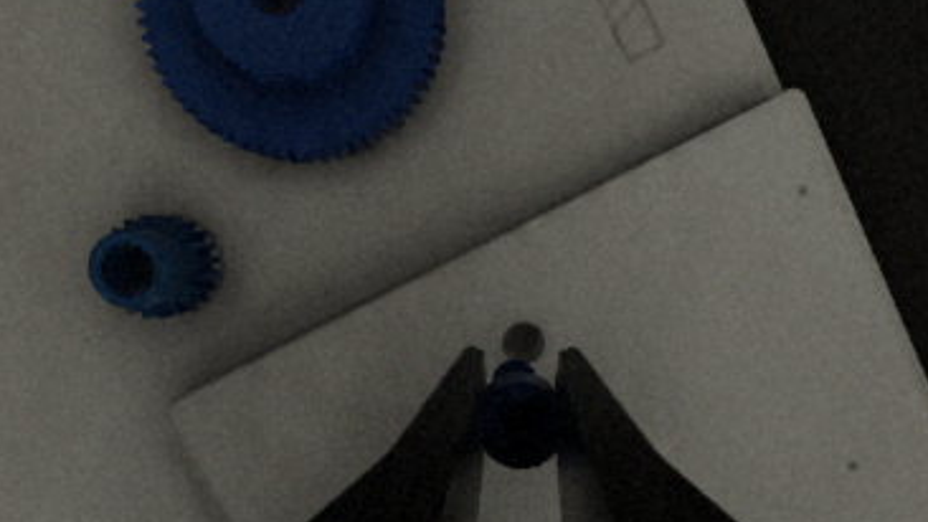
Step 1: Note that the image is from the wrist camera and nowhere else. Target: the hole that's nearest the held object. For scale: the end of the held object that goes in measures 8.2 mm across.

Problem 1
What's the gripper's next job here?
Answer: Move the held object 3 mm right and 3 mm up in the image. Then push it straight in.
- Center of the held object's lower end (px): [514, 380]
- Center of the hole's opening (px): [523, 343]
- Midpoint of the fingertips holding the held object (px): [517, 363]
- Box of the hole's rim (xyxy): [502, 322, 544, 364]
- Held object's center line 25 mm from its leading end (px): [519, 417]
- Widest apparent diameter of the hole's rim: 42 px
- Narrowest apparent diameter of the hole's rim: 41 px
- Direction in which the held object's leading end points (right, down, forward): [-0.02, -0.13, 0.99]
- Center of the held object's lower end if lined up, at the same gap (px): [529, 363]
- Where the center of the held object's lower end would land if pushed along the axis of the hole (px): [510, 358]
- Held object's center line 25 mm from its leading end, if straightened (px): [520, 416]
